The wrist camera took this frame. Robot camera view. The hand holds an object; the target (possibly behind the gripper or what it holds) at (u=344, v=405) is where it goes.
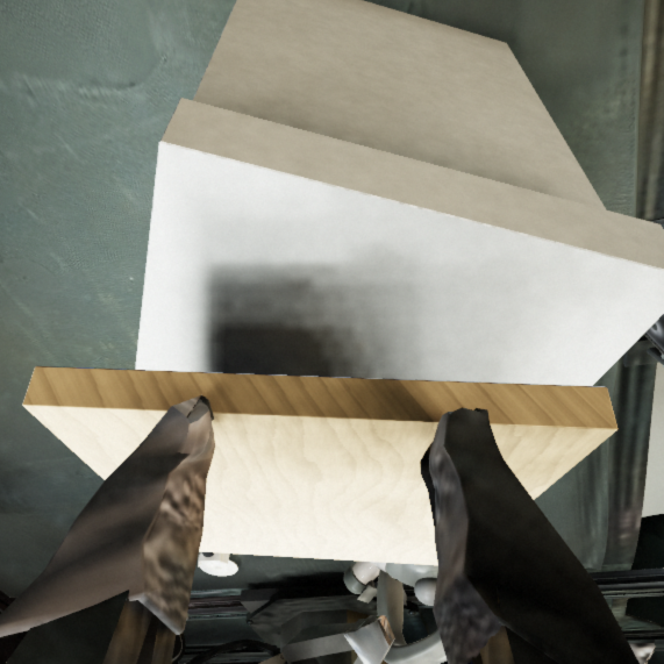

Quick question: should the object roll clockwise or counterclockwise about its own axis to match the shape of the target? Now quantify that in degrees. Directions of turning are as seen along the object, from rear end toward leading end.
Clockwise, 16°
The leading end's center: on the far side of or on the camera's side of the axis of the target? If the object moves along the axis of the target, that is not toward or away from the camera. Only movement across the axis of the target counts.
Camera's side
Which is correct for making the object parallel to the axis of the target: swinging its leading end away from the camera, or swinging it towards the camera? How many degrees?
Away, 14°
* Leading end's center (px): (315, 484)
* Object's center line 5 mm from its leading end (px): (314, 505)
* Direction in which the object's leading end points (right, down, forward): [0.06, -0.83, 0.55]
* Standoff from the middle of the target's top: 24.8 mm
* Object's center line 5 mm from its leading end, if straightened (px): (314, 503)
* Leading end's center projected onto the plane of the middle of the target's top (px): (317, 402)
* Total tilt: 14°
